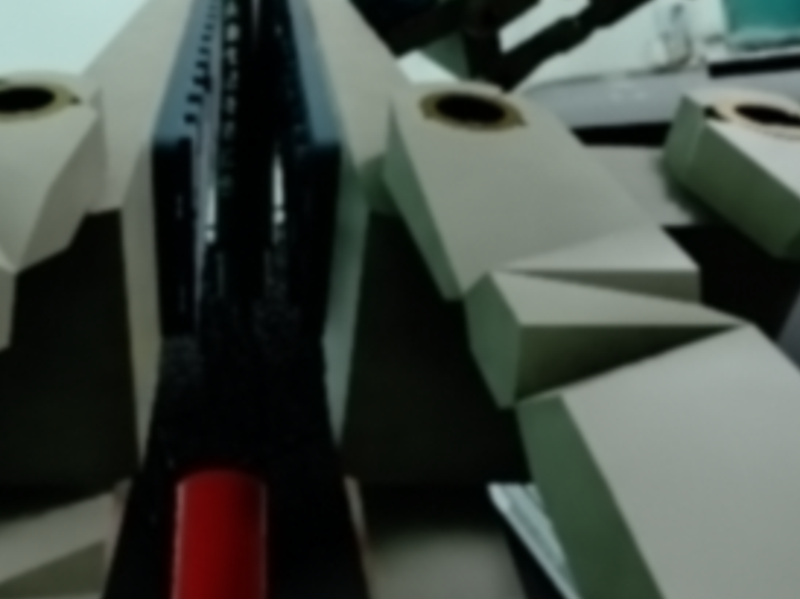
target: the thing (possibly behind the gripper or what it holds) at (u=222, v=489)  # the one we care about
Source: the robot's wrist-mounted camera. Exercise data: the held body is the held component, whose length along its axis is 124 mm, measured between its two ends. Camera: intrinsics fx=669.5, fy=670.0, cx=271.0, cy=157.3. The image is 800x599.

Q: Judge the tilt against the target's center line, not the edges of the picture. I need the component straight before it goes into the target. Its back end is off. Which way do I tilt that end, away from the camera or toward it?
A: Away from the camera.

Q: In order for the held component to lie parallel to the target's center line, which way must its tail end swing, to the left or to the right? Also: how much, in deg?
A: 0°

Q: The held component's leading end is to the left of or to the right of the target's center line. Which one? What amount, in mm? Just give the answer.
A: 2.0 mm right

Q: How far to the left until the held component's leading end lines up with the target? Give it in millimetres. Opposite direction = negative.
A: 2.0
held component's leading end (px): [242, 333]
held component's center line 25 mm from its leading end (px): [245, 157]
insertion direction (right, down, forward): [0.02, 0.66, -0.75]
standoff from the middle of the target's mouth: 19.9 mm
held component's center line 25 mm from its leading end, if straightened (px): [244, 200]
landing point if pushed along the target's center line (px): [240, 487]
